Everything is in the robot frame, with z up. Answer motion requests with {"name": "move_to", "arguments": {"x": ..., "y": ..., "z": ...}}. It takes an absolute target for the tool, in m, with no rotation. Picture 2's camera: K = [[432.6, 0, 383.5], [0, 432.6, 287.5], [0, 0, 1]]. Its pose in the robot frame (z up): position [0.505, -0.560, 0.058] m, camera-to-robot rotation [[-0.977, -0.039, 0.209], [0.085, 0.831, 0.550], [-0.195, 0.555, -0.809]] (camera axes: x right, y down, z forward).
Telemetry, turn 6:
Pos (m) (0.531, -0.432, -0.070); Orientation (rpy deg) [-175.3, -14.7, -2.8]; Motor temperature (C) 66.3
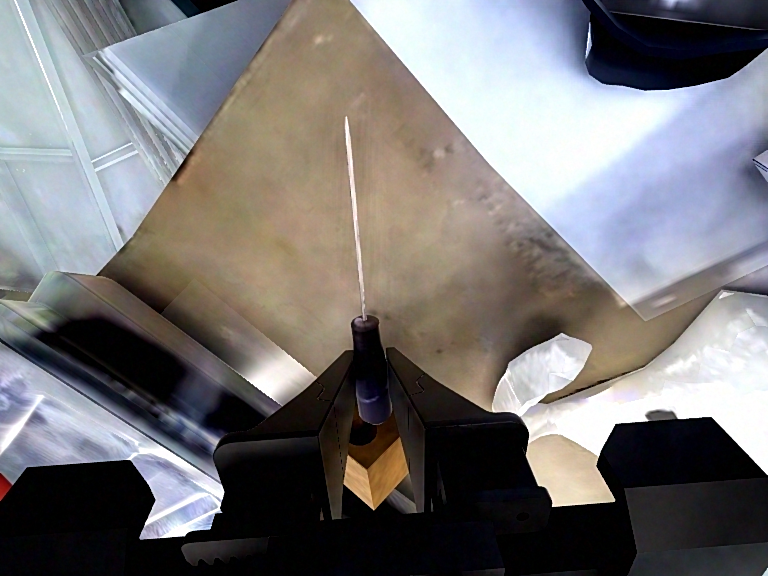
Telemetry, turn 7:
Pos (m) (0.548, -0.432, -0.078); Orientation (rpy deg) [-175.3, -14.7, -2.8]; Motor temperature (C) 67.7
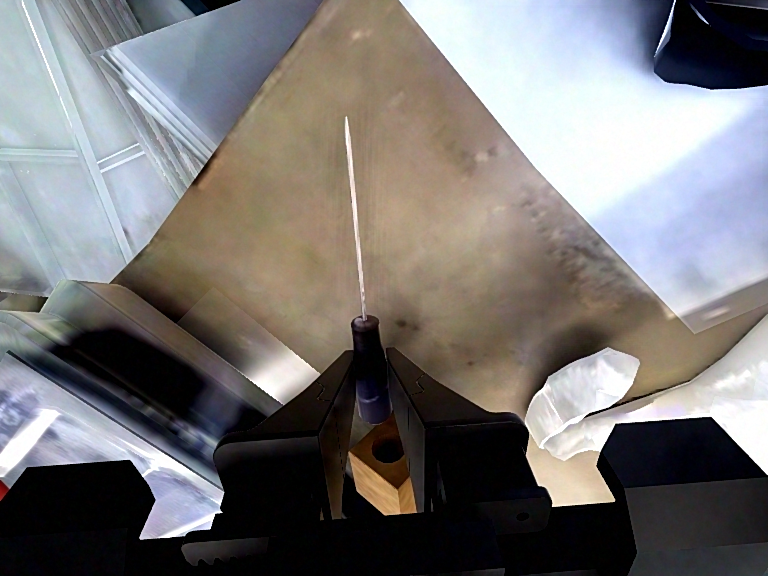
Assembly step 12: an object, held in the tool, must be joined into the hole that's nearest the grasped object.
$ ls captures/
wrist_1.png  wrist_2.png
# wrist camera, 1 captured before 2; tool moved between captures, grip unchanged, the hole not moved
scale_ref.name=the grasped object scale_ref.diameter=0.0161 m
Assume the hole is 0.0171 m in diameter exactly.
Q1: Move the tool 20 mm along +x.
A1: {"name": "move_to", "arguments": {"x": 0.568, "y": -0.432, "z": -0.078}}

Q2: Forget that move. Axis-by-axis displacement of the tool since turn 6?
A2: (0.017, 0.000, -0.008)
